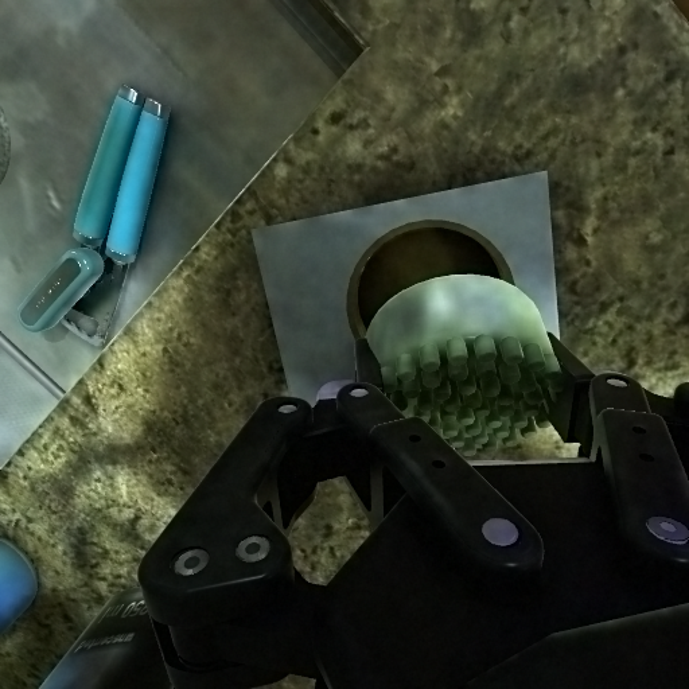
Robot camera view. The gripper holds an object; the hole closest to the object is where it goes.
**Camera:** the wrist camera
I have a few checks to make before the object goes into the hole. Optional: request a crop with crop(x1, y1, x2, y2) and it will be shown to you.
crop(300, 160, 590, 450)
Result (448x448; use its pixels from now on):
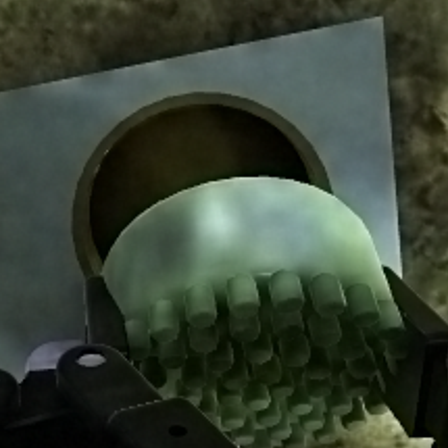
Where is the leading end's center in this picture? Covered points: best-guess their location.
(230, 264)
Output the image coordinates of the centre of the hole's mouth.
(199, 225)
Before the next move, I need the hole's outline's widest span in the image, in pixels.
242 px
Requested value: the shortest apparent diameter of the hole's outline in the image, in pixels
231 px
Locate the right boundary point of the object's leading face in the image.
(357, 256)
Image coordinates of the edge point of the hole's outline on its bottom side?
(193, 337)
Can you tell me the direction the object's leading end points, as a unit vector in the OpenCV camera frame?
[-0.01, -0.78, 0.63]
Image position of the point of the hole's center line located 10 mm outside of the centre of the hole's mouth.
(200, 234)
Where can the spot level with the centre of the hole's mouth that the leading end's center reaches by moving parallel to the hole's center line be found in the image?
(224, 242)
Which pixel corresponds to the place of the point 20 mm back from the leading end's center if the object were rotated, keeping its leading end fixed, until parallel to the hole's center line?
(235, 290)
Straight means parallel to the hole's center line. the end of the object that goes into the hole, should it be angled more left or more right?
right
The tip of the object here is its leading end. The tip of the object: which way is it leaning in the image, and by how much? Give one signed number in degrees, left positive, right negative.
8°
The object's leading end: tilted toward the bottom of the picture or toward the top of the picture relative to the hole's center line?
Up
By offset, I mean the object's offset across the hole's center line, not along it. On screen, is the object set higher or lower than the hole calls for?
lower
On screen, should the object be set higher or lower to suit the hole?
higher
